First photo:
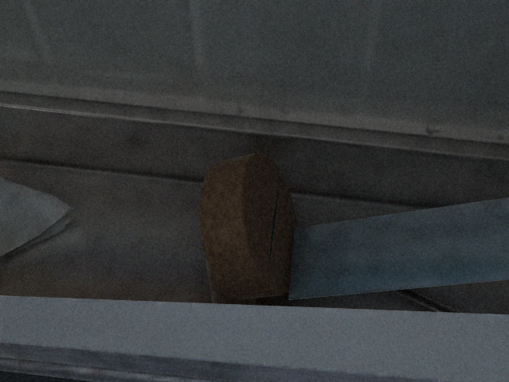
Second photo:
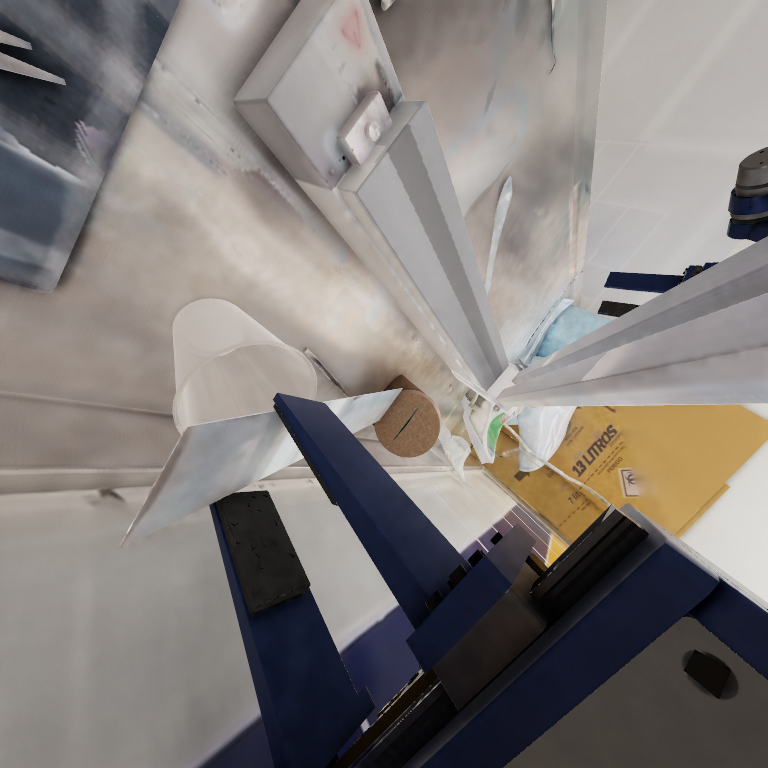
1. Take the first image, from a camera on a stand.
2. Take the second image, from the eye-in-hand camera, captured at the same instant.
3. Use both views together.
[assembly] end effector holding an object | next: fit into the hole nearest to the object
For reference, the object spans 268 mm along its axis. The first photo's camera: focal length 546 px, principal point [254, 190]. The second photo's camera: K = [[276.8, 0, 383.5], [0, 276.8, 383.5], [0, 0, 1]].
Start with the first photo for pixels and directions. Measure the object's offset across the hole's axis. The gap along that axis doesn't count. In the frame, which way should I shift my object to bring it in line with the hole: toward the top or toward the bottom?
top

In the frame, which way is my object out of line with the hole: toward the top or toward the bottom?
bottom

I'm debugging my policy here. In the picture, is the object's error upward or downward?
Downward

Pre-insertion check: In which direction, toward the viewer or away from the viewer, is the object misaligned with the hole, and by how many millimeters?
Away from the viewer, 18 mm
